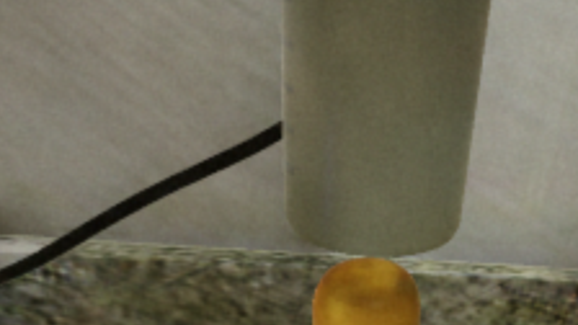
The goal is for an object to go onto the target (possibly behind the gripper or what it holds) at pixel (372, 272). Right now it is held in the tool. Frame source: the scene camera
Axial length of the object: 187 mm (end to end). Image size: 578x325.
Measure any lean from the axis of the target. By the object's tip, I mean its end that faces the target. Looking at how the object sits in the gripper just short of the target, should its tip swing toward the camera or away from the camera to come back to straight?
Its tip should swing 3° away from the camera.

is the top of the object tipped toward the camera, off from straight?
no

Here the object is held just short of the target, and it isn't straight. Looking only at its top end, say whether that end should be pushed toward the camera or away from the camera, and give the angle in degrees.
Toward the camera, 3°
